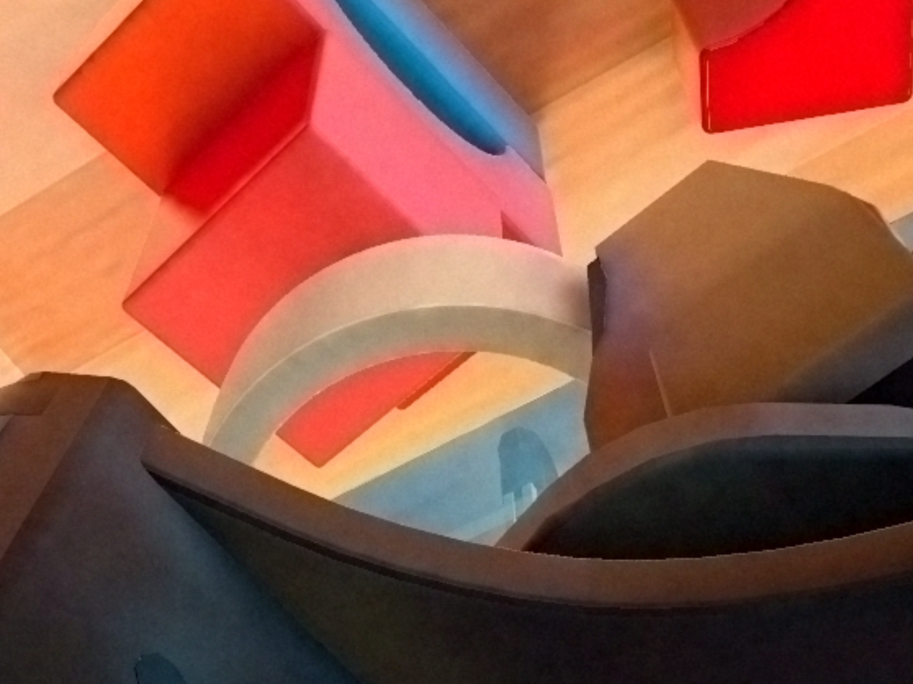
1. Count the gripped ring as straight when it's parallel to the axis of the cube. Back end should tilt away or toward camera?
away

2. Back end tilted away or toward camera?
toward

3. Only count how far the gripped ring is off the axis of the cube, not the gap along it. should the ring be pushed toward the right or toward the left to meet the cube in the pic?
toward the left

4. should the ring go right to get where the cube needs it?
no

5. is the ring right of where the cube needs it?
yes

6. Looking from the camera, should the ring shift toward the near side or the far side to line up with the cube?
Far side
